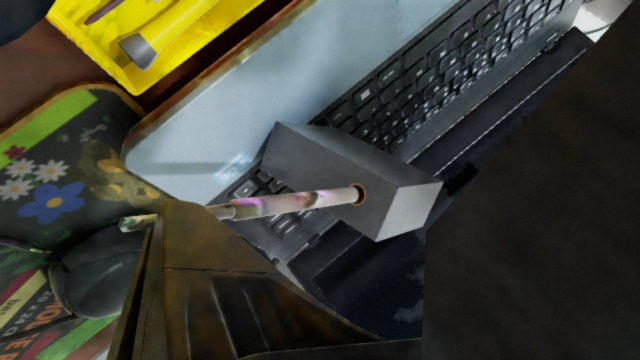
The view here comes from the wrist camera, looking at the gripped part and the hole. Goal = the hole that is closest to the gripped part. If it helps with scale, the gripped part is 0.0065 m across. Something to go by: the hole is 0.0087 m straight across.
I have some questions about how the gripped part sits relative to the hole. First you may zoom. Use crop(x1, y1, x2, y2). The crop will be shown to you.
crop(290, 140, 390, 240)
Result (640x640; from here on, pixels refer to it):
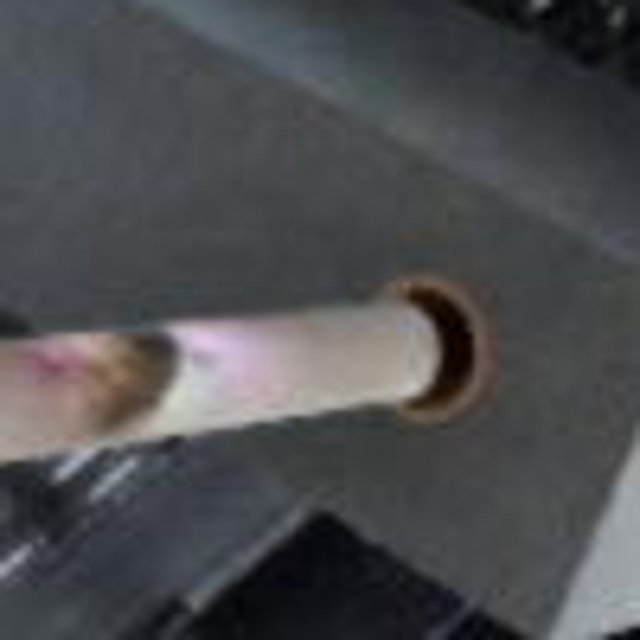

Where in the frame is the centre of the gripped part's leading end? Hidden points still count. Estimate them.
(404, 348)

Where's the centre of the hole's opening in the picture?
(421, 349)

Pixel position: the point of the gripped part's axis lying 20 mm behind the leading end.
(242, 370)

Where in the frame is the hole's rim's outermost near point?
(475, 341)

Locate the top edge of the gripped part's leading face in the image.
(397, 300)

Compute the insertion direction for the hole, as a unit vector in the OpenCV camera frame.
[0.57, -0.04, 0.82]

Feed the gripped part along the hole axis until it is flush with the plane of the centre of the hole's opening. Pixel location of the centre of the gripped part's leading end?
(491, 337)

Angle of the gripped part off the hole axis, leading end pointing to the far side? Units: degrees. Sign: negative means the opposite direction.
1

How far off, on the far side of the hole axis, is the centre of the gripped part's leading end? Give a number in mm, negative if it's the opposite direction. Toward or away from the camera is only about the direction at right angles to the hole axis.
-5.7

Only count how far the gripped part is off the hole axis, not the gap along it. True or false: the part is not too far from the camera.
True

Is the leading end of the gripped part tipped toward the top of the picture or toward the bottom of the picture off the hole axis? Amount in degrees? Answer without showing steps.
0°
